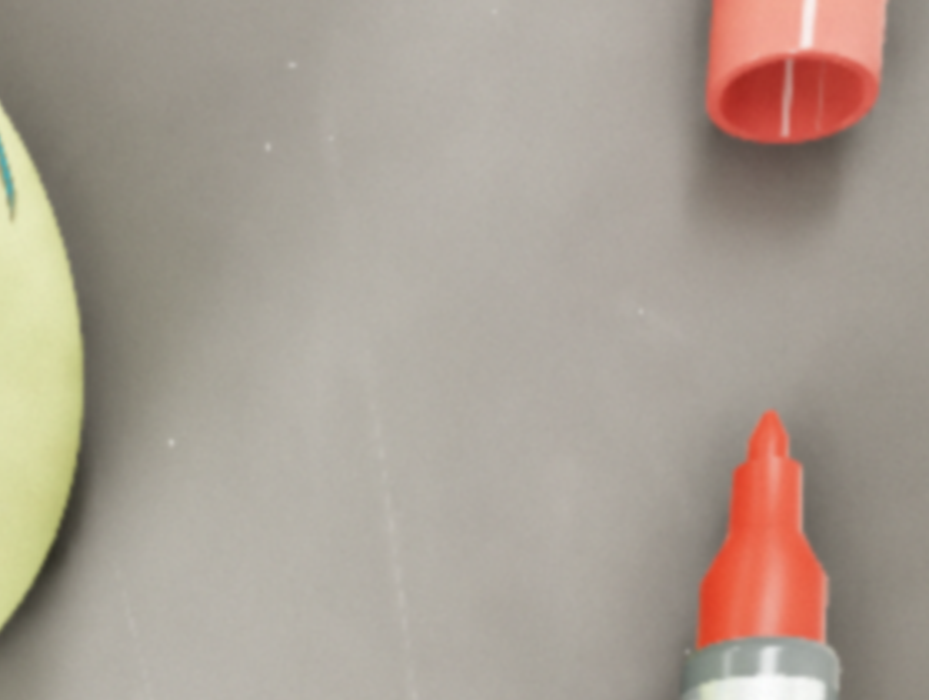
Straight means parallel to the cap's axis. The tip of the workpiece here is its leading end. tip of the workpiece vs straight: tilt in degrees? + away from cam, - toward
+8°
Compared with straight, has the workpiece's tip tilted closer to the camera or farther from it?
Farther from the camera.
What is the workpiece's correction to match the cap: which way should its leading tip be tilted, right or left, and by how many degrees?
Right, 2 degrees
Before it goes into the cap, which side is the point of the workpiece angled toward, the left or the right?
It's angled toward the left.
